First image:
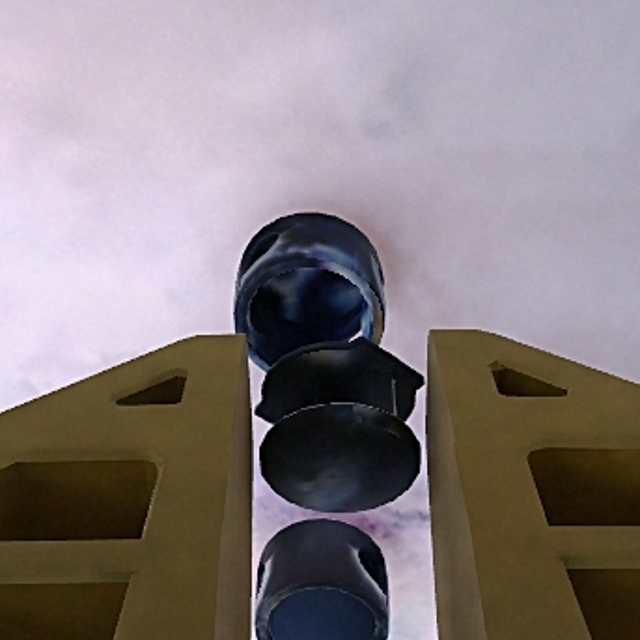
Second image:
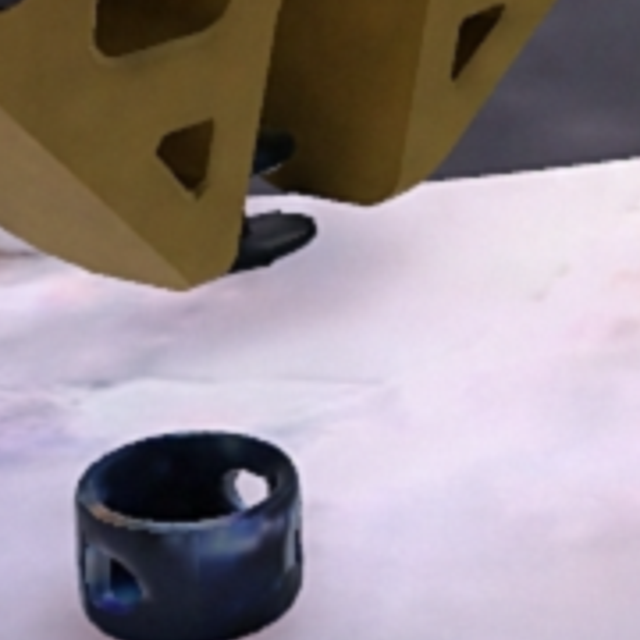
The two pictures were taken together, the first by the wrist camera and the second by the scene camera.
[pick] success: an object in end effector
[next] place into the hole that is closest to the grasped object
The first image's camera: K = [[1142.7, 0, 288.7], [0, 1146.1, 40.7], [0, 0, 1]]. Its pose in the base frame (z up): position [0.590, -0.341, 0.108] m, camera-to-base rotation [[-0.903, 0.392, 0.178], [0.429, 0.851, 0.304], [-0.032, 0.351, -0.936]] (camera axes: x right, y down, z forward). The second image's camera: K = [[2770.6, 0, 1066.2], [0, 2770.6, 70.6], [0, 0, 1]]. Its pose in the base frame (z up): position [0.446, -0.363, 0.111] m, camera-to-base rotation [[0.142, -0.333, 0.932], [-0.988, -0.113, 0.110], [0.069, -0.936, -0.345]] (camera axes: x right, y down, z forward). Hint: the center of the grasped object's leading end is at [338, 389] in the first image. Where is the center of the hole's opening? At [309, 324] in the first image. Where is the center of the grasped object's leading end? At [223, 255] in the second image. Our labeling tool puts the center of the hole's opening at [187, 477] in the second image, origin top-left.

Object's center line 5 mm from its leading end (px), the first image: [339, 440]
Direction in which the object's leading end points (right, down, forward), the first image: [0.01, -0.59, 0.81]
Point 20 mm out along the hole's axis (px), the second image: [176, 235]
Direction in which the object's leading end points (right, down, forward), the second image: [0.16, 0.96, 0.22]
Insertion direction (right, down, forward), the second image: [-0.07, 0.94, 0.35]
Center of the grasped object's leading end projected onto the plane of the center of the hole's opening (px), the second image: [234, 528]
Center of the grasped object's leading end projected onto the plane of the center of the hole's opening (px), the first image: [336, 254]

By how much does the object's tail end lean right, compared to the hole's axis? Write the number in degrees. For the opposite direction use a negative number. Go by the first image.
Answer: 1

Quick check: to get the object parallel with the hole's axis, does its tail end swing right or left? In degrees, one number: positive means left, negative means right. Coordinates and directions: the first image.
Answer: 1

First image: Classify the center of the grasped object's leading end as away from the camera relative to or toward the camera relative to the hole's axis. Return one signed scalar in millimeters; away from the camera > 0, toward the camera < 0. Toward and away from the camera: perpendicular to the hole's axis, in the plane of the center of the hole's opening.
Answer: -8.5

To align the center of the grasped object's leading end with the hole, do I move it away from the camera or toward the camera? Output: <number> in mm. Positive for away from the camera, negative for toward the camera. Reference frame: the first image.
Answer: 8.5

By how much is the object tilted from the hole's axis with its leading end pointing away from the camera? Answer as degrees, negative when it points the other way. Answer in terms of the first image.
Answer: -15

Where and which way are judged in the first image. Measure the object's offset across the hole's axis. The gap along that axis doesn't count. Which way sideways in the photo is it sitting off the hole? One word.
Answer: right

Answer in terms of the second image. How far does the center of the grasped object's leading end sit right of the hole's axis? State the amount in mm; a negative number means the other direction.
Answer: 3.2

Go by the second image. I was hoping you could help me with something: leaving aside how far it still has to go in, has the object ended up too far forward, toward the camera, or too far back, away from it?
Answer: forward

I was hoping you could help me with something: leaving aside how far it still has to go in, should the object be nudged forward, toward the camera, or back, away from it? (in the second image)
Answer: back
